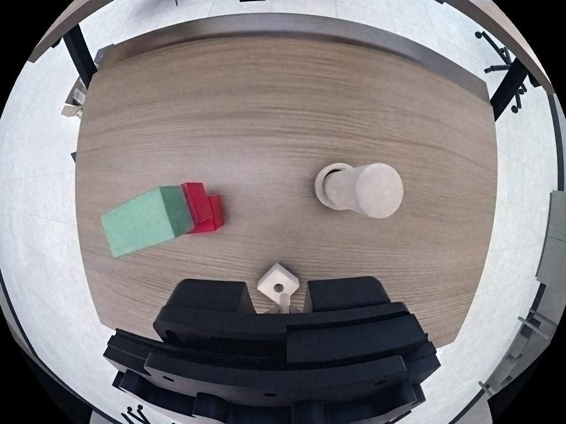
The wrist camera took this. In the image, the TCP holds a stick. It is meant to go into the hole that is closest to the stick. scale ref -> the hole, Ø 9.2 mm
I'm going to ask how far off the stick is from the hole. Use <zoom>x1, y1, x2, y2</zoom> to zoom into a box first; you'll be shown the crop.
<zoom>220, 260, 320, 360</zoom>
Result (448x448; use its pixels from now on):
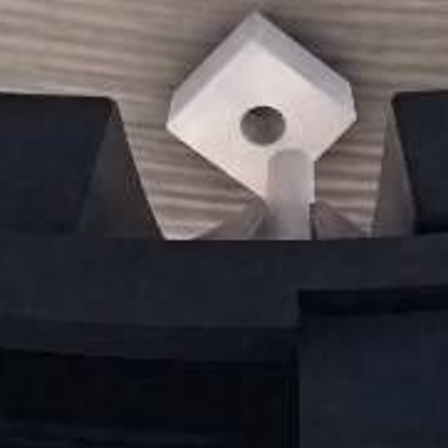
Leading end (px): (290, 167)
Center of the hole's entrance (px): (263, 126)
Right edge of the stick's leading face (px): (313, 168)
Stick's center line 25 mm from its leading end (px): (289, 228)
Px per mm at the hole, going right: 4.7
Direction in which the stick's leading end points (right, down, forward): [0.02, -0.02, 1.00]
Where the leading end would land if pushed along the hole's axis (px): (289, 127)

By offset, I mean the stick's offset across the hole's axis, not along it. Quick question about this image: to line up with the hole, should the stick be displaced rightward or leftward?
It should be displaced leftward.

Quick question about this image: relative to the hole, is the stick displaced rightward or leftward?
It's displaced rightward.

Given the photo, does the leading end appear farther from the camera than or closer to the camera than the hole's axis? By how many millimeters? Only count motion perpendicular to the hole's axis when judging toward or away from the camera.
Farther, 0.2 mm

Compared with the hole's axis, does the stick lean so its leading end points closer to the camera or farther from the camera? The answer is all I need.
Farther

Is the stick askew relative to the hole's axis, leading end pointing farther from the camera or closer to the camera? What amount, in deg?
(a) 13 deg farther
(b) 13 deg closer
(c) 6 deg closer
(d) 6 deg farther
d

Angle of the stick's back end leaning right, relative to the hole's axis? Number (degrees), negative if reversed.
-1
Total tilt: 7 deg
